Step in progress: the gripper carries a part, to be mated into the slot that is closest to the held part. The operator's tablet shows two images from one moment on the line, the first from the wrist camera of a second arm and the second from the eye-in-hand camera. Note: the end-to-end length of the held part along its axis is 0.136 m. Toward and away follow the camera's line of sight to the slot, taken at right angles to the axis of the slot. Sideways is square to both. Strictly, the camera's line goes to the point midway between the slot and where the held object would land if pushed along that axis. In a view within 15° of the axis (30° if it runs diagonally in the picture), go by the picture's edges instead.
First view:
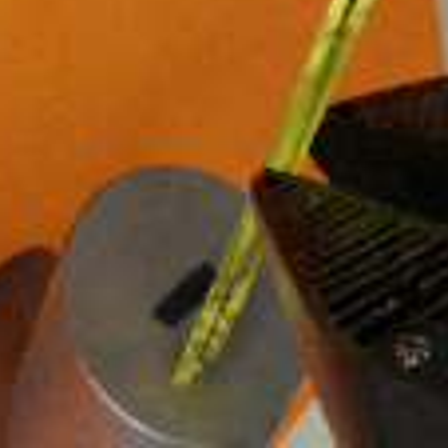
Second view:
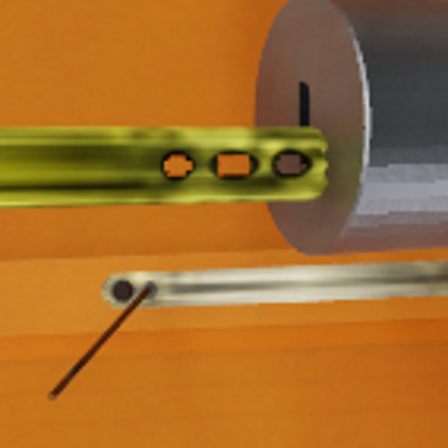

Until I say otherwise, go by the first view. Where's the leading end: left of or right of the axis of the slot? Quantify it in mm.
right, 7 mm
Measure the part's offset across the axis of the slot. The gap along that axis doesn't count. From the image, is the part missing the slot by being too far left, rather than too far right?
No
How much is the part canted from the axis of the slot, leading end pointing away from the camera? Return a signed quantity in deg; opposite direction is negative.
-1
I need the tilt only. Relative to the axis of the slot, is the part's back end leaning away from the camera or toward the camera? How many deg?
away, 1 deg
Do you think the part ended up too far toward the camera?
Yes
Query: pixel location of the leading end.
[198, 367]
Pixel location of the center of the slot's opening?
[187, 295]
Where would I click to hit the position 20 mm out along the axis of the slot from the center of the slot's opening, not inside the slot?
[210, 241]
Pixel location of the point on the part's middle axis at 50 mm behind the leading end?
[260, 220]
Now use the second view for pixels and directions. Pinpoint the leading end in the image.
[325, 164]
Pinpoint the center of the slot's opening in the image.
[304, 123]
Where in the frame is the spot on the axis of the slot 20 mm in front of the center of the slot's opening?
[206, 123]
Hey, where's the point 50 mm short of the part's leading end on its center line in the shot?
[52, 167]
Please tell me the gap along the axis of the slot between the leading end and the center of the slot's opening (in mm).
1 mm
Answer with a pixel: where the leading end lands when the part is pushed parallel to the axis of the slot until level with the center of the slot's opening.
[328, 164]
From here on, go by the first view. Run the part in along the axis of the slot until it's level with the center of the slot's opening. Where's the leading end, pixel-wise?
[197, 368]
